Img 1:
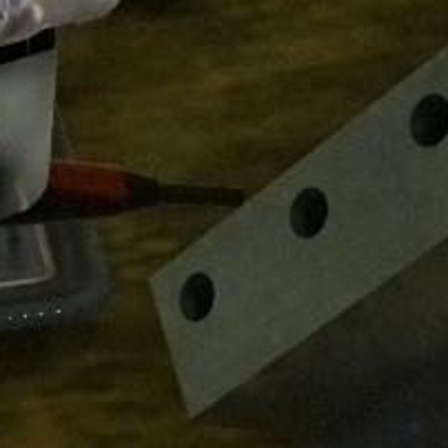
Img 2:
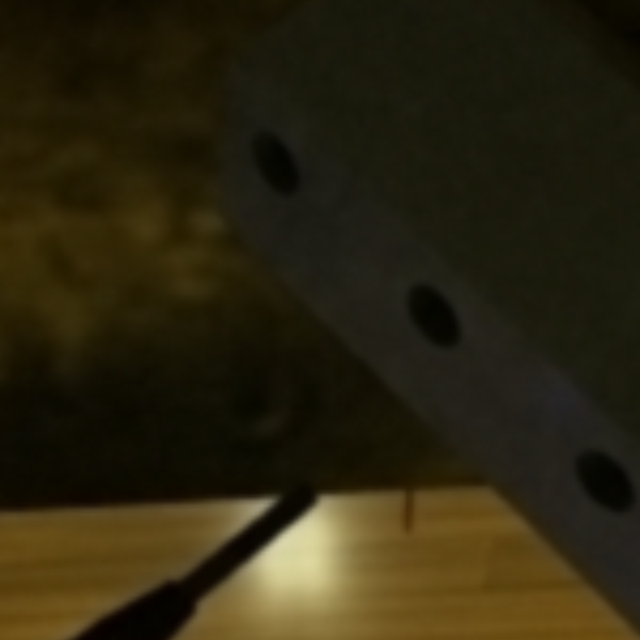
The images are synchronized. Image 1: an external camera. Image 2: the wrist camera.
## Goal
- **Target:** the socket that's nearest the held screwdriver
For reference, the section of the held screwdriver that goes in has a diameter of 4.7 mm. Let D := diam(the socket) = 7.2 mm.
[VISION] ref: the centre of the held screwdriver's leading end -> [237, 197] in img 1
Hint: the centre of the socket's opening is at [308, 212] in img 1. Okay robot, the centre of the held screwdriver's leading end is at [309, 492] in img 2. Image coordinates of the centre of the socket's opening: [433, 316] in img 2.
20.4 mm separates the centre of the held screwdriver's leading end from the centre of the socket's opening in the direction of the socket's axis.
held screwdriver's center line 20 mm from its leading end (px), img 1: [130, 190]
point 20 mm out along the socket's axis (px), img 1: [205, 189]
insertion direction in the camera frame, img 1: [0.78, 0.12, 0.62]
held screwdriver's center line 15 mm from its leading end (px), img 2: [194, 587]
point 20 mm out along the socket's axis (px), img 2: [283, 432]
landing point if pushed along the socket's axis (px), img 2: [458, 375]
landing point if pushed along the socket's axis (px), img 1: [343, 221]

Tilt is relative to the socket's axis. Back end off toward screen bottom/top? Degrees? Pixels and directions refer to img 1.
Toward screen bottom, 6°

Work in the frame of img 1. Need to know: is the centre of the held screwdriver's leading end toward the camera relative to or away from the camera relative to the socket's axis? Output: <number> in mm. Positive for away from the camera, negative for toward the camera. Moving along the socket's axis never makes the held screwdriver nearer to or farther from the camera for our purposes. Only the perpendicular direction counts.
-7

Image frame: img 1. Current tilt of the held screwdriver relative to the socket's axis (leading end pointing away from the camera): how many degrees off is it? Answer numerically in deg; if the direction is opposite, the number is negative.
+4

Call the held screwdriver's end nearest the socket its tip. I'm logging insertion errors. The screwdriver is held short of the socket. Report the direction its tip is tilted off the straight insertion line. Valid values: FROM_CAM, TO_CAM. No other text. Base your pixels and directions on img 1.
FROM_CAM

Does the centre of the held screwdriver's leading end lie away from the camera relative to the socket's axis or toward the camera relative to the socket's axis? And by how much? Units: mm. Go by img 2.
3 mm away

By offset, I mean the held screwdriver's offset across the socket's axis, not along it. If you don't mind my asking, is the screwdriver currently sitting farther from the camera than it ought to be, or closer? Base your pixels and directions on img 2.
farther
